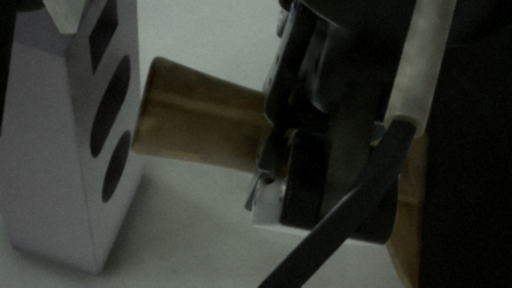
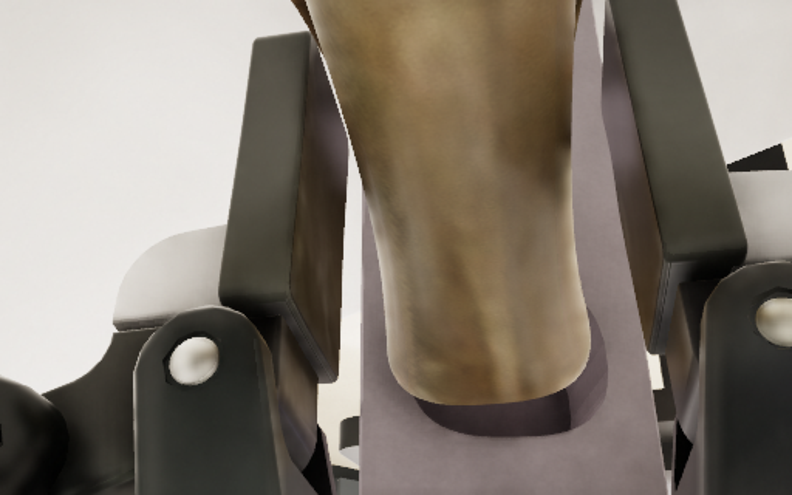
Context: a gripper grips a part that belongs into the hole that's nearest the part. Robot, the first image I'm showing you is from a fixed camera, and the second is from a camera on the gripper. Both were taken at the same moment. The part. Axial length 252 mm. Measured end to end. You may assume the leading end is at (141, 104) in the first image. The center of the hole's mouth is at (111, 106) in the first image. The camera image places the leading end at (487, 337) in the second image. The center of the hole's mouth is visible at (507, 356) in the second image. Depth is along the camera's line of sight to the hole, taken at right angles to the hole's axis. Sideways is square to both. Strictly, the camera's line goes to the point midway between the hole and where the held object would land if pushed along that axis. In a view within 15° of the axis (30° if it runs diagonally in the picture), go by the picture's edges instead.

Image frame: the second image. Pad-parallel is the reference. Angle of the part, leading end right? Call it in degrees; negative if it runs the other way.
-1

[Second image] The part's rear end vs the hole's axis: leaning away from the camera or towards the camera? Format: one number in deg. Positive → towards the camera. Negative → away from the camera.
-6

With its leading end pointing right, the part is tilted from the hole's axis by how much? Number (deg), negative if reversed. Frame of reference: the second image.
12

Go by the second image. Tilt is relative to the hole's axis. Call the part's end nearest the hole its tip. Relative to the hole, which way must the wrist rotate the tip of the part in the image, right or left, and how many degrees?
Left, 12 degrees
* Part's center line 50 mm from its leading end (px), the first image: (283, 139)
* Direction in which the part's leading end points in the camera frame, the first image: [-0.96, -0.24, -0.14]
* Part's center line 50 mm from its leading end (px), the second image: (459, 128)
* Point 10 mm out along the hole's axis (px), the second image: (514, 336)
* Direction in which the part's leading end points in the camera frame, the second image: [0.15, 0.59, 0.79]
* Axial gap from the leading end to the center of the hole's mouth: 8.9 mm
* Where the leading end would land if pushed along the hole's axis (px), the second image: (481, 355)
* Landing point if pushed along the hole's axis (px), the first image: (116, 96)

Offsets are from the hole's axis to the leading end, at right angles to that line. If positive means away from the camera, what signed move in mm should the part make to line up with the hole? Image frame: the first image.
-2.4 mm

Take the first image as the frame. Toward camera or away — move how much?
2.4 mm toward the camera.
